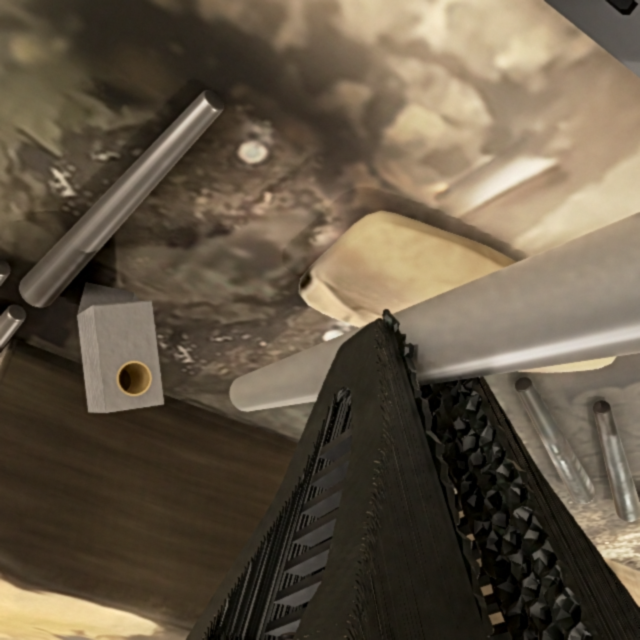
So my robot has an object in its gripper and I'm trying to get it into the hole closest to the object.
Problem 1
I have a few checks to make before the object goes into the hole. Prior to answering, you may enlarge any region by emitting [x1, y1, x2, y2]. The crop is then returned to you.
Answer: [70, 220, 350, 500]
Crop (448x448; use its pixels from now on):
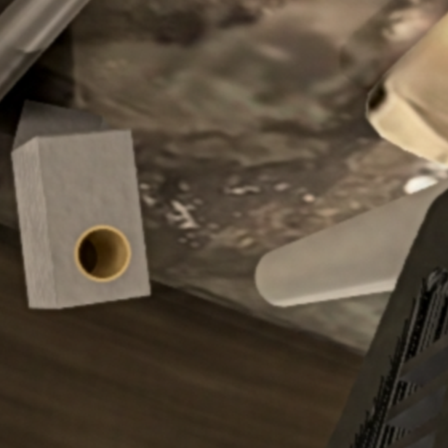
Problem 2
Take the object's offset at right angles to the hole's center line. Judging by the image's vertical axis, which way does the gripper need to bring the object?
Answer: Up
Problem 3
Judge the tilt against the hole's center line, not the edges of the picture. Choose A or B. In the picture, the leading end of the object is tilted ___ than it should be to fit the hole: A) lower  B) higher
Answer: A
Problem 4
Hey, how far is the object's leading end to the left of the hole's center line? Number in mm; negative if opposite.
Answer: 1.1
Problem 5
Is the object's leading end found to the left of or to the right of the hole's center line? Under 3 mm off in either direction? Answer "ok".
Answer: ok
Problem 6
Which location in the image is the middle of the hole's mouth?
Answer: (102, 253)
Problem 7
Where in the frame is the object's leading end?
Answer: (279, 278)
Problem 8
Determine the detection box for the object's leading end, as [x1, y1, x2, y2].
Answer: [252, 249, 306, 306]
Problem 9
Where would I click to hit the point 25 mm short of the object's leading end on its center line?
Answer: (336, 262)
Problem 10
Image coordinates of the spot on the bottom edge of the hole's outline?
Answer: (102, 278)
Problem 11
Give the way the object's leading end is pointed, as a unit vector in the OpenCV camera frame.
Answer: [-0.46, 0.19, 0.87]
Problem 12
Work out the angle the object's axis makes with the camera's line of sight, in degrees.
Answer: 23
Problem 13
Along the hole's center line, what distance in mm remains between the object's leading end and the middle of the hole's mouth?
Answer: Hard to tell when looking along the axis: about 126 to 164 mm. A look from the side would settle it.
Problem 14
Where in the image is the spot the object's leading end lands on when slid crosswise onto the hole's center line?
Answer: (286, 227)
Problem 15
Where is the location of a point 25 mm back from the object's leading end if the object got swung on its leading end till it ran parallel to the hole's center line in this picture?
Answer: (335, 275)
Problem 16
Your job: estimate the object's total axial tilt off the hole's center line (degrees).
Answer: 5
